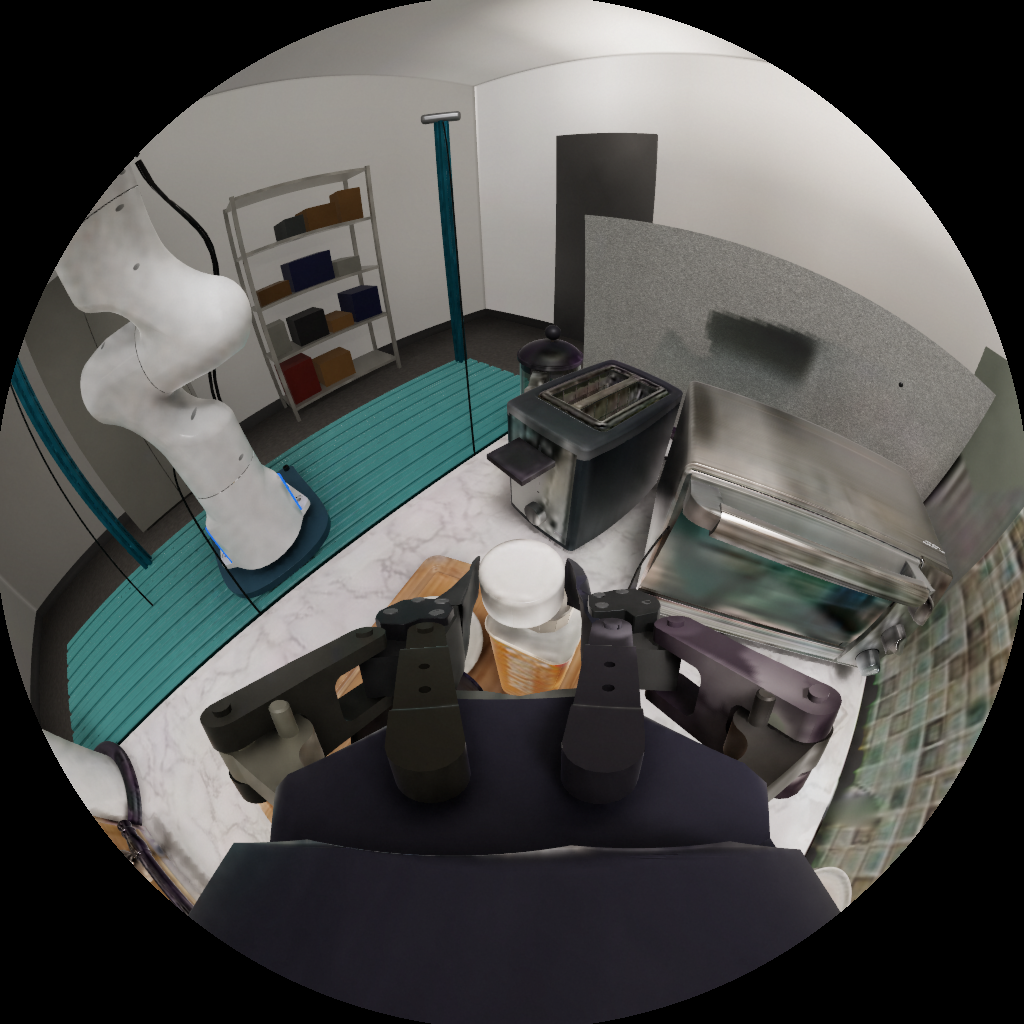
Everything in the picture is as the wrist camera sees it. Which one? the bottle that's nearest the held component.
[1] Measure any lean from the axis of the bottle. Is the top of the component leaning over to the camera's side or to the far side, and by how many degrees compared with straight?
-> To the far side, 7 degrees.

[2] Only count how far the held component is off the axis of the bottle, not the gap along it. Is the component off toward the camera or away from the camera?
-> toward the camera

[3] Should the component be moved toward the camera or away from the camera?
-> away from the camera

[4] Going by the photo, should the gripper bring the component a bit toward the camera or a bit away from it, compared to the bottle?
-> A bit away from the camera, 13.9 mm.

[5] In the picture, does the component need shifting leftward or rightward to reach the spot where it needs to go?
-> It needs shifting rightward.

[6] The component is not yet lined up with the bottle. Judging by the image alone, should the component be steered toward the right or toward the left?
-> Toward the right

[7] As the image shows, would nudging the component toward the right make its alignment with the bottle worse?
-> No
